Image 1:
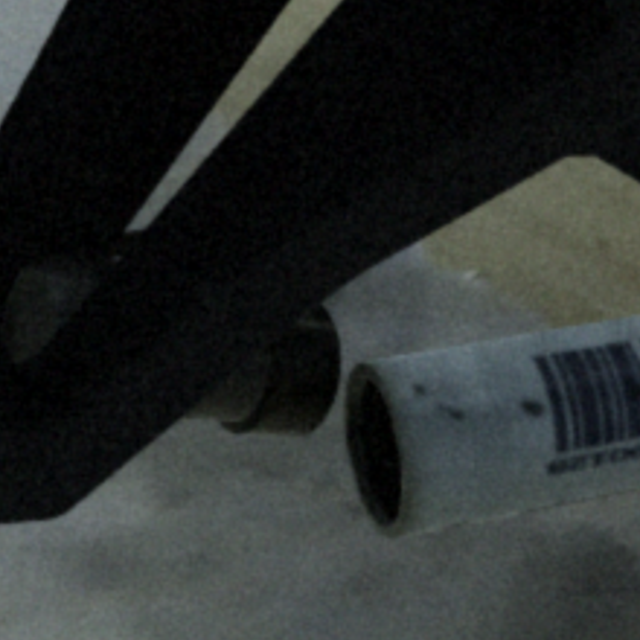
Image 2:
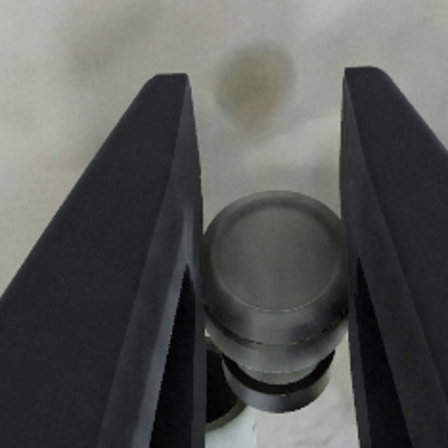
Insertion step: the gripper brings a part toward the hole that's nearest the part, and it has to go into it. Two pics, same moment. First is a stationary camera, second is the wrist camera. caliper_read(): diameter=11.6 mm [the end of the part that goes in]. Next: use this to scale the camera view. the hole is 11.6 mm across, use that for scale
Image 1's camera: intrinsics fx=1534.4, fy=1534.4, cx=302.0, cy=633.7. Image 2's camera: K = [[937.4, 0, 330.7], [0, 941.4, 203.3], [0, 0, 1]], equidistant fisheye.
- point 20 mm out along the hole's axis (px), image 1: (132, 497)
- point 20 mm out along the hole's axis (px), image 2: (174, 237)
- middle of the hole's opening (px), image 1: (373, 452)
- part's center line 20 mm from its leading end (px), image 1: (85, 347)
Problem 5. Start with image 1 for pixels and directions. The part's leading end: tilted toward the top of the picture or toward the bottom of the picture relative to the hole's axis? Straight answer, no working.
down
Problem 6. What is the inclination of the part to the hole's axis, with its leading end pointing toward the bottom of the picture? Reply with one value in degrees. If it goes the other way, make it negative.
12
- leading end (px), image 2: (278, 362)
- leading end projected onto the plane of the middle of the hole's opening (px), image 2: (278, 379)
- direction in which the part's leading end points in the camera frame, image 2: [-0.04, 0.51, 0.86]
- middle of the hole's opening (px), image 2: (187, 381)
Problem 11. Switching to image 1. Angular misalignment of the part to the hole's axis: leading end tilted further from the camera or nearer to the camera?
further
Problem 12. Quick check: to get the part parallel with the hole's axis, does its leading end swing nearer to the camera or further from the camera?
nearer
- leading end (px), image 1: (304, 368)
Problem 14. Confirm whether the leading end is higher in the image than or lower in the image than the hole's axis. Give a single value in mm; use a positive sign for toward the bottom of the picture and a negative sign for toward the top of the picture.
-7.7
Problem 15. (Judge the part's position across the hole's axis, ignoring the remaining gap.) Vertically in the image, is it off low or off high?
High
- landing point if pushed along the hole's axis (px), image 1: (336, 363)
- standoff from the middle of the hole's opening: 2.8 mm
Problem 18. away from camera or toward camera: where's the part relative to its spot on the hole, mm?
away from camera, 6.0 mm
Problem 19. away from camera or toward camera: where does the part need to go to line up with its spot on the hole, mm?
toward camera, 6.0 mm
